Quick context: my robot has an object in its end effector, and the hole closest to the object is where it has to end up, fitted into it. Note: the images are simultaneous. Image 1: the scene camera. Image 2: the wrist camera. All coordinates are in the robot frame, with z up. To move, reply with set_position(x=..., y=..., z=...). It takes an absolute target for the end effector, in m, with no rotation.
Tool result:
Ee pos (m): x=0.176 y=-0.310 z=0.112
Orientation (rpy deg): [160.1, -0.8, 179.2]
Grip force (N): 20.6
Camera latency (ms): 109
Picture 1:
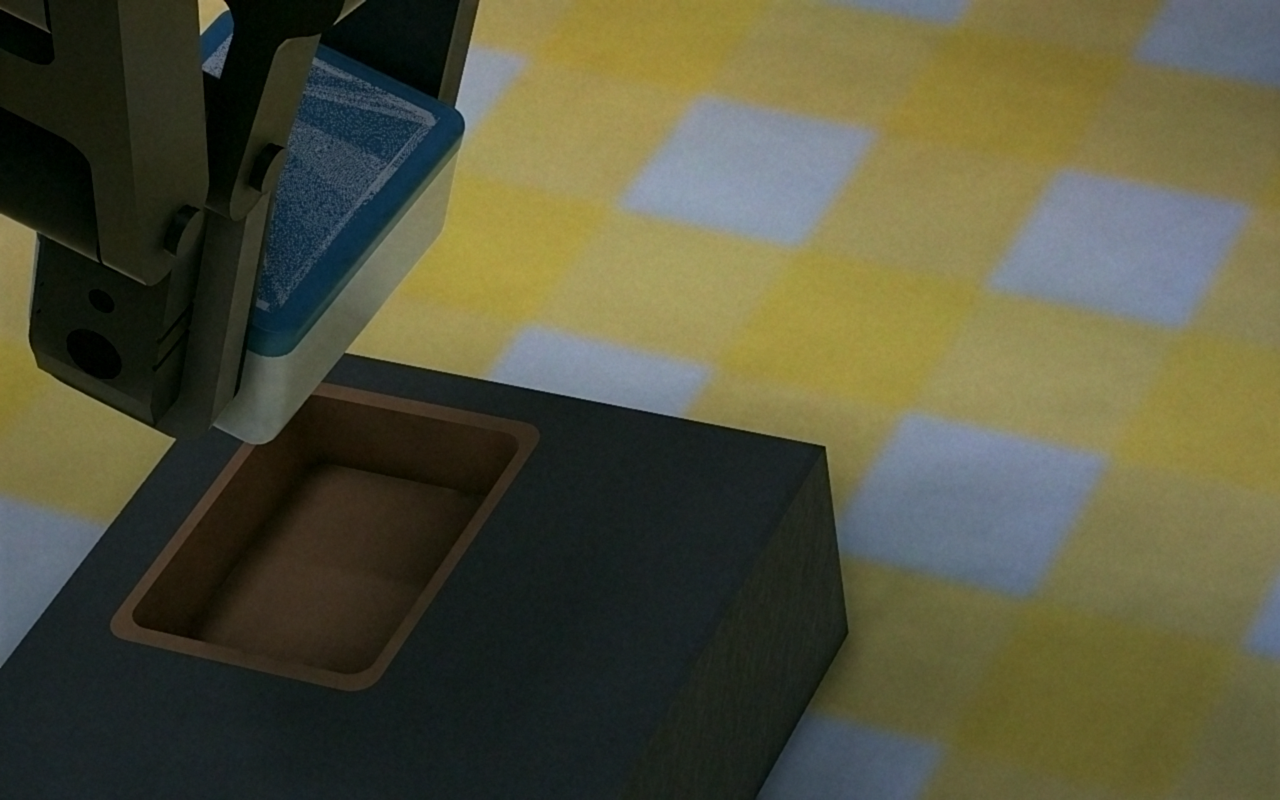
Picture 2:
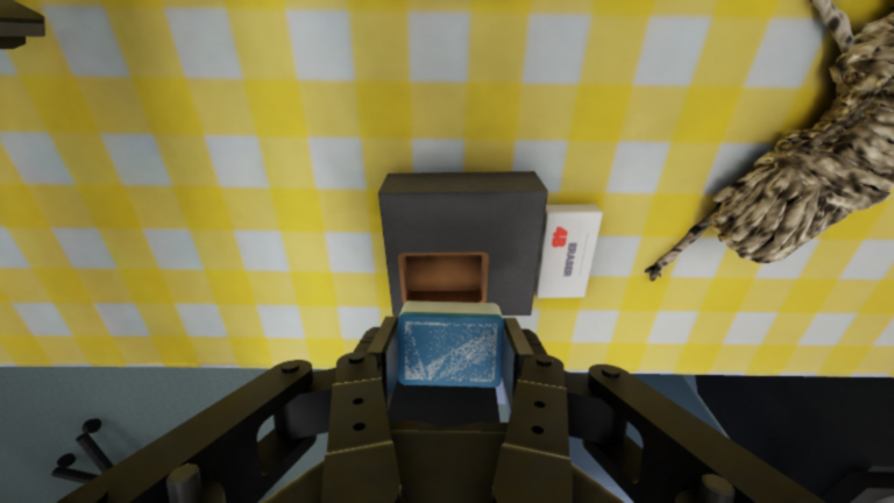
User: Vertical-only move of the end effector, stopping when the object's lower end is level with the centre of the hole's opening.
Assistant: set_position(x=0.176, y=-0.310, z=0.073)
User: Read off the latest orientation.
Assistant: [160.1, -0.8, 179.2]
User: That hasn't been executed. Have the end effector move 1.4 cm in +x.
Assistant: set_position(x=0.190, y=-0.310, z=0.112)
